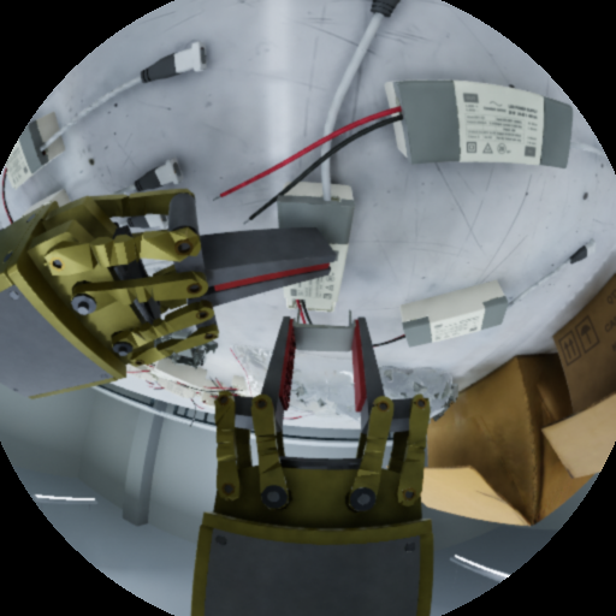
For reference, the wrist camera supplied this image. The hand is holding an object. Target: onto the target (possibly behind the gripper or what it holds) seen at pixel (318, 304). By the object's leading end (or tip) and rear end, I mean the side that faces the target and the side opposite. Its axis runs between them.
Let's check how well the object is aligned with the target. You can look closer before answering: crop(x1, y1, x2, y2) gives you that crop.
crop(250, 250, 380, 380)
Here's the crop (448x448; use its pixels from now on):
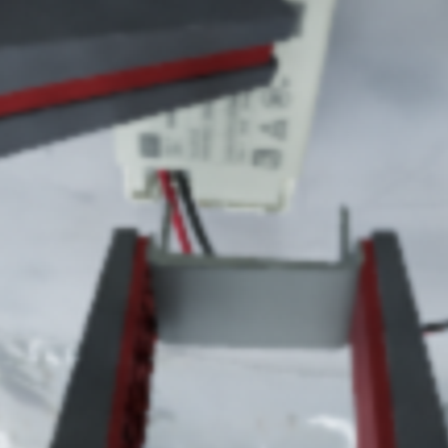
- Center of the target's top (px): (236,185)
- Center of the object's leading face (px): (255,241)
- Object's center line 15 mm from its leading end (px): (253,298)
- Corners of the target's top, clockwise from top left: (190,164), (285,171), (278,206), (190,199)
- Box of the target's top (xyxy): [190, 164, 285, 206]
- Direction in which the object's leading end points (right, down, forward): [0.08, -0.69, 0.72]
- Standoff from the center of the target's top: 16.5 mm
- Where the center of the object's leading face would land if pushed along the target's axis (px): (258,177)
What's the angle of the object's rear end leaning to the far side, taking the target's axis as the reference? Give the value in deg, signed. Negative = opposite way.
-10
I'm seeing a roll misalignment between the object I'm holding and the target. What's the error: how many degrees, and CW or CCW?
4° CCW
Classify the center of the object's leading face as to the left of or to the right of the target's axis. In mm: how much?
Right, 4.8 mm
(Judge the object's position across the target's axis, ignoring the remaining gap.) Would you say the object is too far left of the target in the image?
No
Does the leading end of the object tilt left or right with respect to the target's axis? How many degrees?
0°
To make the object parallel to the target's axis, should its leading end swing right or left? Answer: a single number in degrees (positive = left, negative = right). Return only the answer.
0
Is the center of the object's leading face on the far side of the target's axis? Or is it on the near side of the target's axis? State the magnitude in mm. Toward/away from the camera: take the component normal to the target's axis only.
Near side, 3.3 mm
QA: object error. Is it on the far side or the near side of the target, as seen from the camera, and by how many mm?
Near side, 3.3 mm
